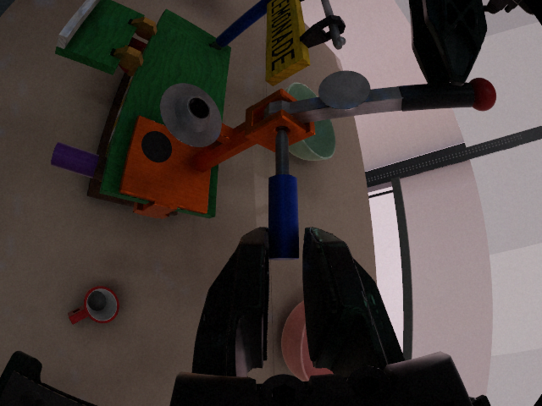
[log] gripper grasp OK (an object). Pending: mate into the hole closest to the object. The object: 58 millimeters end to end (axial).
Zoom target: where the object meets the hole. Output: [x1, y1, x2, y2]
[220, 80, 330, 190]
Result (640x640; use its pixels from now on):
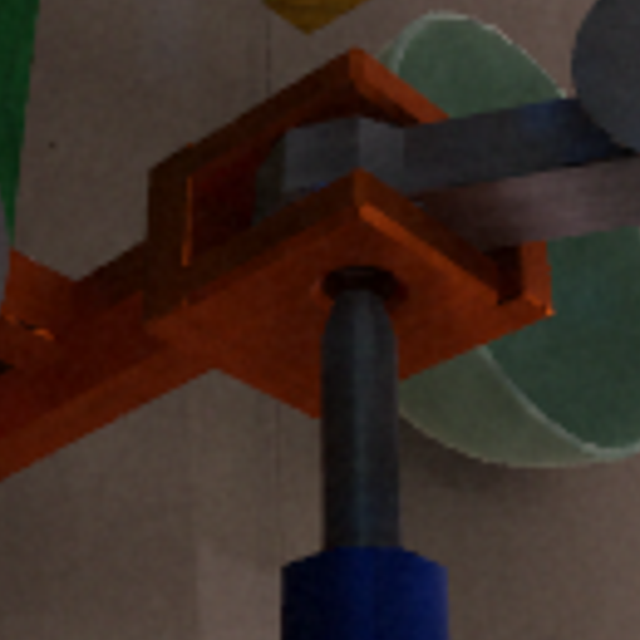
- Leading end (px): [357, 298]
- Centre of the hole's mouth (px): [359, 291]
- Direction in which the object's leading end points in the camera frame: [0.00, -0.96, 0.29]
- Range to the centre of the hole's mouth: 12.8 cm
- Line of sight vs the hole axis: 57 deg
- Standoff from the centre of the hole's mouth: 3.7 mm
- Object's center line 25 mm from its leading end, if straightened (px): [362, 584]
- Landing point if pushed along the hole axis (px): [357, 260]
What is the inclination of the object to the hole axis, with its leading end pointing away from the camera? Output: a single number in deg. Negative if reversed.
0
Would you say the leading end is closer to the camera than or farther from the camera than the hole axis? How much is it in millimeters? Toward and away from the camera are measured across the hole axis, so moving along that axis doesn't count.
Closer, 4.7 mm
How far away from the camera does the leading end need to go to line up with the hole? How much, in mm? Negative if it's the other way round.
+4.7
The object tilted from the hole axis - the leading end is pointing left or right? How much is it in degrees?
0 deg
